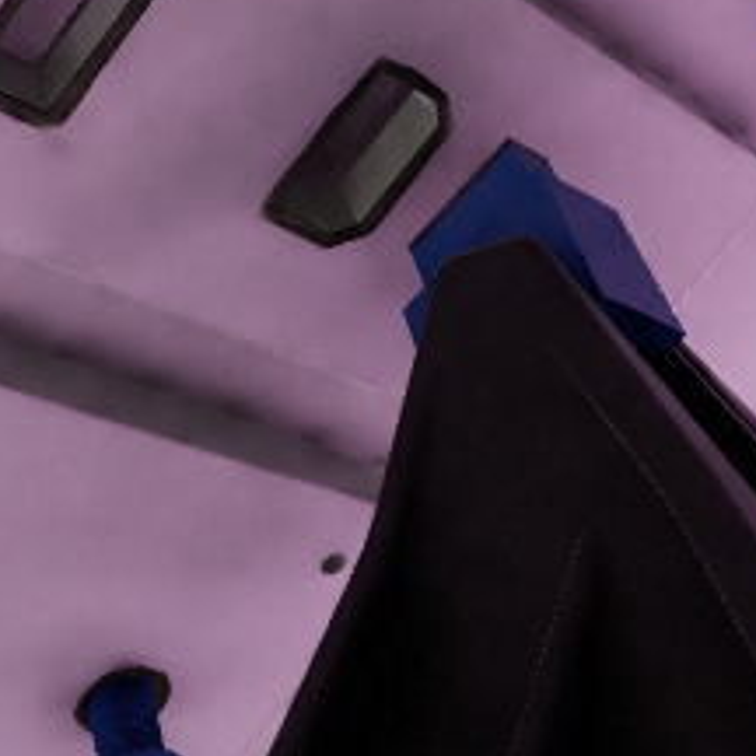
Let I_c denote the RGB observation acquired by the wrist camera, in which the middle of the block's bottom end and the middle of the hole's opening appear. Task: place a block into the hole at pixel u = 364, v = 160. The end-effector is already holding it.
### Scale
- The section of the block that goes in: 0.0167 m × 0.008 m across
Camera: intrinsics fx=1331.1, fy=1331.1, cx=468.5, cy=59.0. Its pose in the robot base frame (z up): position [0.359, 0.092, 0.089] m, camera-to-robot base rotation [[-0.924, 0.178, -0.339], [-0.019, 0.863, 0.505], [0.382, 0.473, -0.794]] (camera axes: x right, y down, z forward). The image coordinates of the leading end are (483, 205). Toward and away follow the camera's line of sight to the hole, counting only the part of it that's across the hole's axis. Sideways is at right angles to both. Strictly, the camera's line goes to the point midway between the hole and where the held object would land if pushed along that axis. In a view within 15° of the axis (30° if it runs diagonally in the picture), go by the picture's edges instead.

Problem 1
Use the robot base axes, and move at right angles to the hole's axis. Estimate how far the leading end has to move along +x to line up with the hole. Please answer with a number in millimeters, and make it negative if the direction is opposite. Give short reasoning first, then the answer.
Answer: Move right ≈ -8.1 mm, along [-0.90, -0.44, 0.00]
Move to the far side ≈ -6.6 mm, along [-0.44, 0.90, 0.00]
x: -8.1 × -0.9 + -6.6 × -0.44 = 10.2 mm
=> +10.2

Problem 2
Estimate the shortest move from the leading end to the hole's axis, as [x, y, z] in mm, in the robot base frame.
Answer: [10.2, -2.3, 0.0]

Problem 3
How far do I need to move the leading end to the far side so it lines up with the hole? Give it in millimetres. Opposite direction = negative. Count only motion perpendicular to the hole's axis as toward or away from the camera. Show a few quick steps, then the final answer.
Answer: Leading end at (483, 205), hole at (364, 160)
Gap along the axis ≈ 9.4 mm
Pushed straight in, it lands at (450, 158)
Its miss has a component of 45.9 px to the far side
Scale that way ≈ 6.98 px/mm
Offset = 45.9 / 6.98 = 6.6 mm
=> -6.6

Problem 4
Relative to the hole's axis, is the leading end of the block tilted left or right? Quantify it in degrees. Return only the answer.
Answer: right, 7°

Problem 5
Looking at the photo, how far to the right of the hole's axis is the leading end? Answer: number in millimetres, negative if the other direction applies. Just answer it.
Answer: +8.1

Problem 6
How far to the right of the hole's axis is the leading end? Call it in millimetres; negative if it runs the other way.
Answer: +8.1

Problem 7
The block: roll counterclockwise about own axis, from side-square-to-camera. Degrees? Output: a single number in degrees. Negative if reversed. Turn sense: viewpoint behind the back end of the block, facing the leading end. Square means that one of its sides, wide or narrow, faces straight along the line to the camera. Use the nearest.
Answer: +29

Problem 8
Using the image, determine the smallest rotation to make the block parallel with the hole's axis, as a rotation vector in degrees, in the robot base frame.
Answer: [5, -5, 0]

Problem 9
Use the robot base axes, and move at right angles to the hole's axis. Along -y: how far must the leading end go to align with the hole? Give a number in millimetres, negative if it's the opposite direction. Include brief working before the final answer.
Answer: Move right ≈ -8.1 mm, along [-0.90, -0.44, 0.00]
Move to the far side ≈ -6.6 mm, along [-0.44, 0.90, 0.00]
y: -8.1 × -0.44 + -6.6 × 0.9 = -2.4 mm
=> +2.4

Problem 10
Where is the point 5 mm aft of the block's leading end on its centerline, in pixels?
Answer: (497, 236)

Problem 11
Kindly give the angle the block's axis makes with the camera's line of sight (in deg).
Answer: 46°

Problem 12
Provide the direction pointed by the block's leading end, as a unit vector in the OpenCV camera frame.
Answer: [-0.29, -0.57, 0.77]

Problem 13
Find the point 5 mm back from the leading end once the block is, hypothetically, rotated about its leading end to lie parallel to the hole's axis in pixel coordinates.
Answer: (502, 232)
